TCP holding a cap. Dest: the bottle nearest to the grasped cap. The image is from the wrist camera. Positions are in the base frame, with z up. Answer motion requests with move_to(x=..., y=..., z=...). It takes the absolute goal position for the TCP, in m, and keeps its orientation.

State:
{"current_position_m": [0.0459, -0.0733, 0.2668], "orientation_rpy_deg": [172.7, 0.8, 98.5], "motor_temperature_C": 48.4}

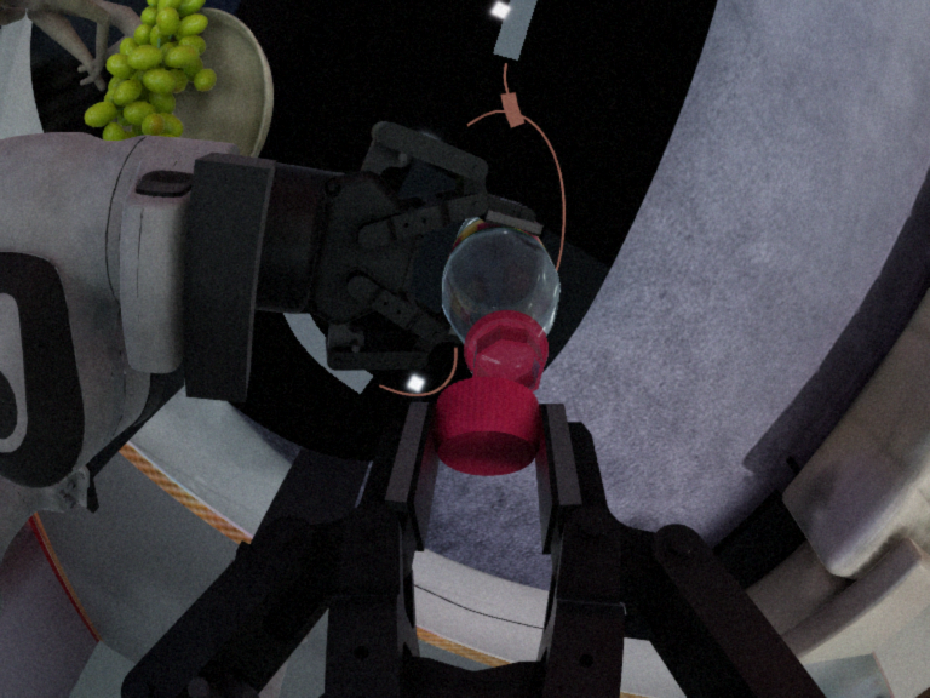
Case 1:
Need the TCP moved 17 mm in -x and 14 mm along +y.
move_to(x=0.0289, y=-0.0593, z=0.2668)
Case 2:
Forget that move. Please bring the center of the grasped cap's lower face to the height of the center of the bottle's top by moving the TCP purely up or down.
move_to(x=0.0459, y=-0.0733, z=0.2454)
